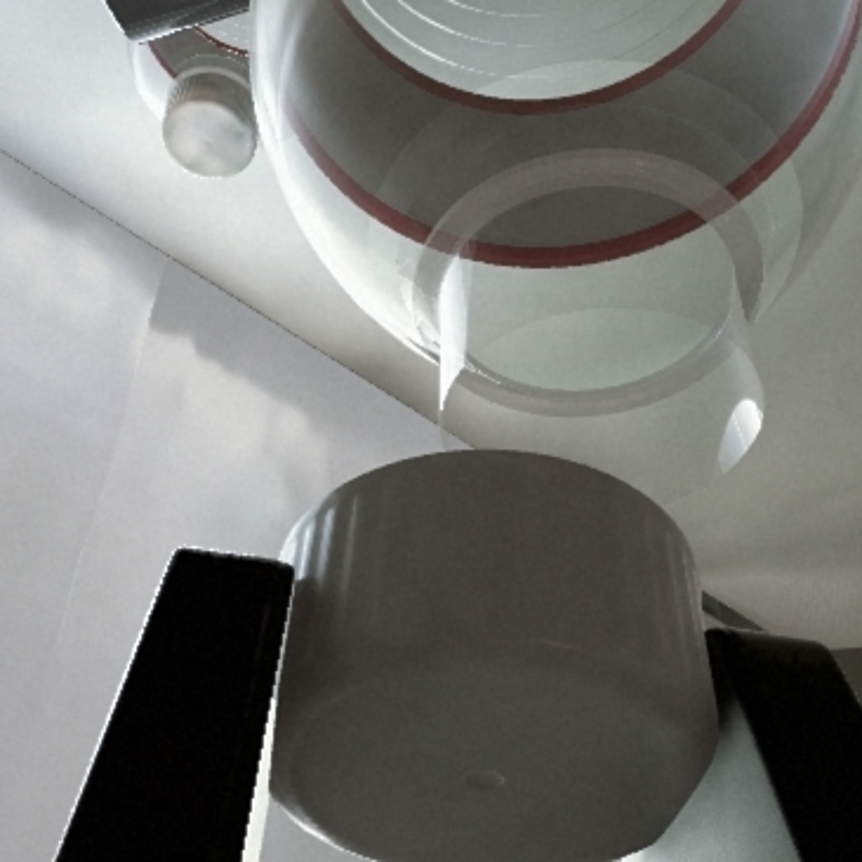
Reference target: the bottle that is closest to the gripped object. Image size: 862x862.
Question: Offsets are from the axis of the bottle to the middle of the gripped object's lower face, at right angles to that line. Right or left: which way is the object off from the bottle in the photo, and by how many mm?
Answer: Left, 9 mm
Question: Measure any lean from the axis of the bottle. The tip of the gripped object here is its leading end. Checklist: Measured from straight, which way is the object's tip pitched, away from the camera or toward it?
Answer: The tip is pitched 7° away from the camera.
